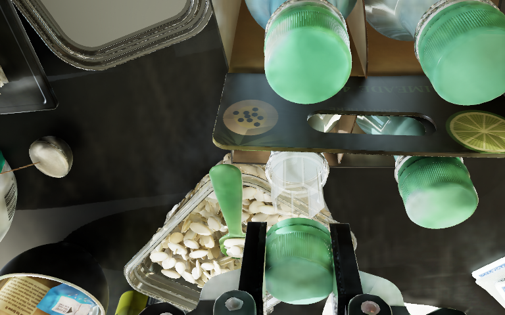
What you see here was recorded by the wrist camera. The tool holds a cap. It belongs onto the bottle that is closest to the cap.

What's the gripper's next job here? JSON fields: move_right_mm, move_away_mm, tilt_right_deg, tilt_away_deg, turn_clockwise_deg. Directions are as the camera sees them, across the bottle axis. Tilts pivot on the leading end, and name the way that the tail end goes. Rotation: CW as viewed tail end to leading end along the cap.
{"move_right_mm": 0.1, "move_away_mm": -7.1, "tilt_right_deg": 0, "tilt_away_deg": 5, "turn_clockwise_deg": 0}
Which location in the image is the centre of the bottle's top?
(297, 202)
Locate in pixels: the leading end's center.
(298, 241)
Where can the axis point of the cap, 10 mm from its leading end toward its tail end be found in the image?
(298, 262)
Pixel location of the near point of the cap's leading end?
(297, 216)
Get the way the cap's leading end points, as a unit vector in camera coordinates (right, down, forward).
[0.07, -0.59, 0.81]
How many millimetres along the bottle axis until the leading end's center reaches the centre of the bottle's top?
12.8 mm
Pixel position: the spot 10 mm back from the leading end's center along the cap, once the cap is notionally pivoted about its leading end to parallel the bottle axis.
(299, 264)
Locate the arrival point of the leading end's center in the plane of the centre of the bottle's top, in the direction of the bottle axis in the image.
(297, 215)
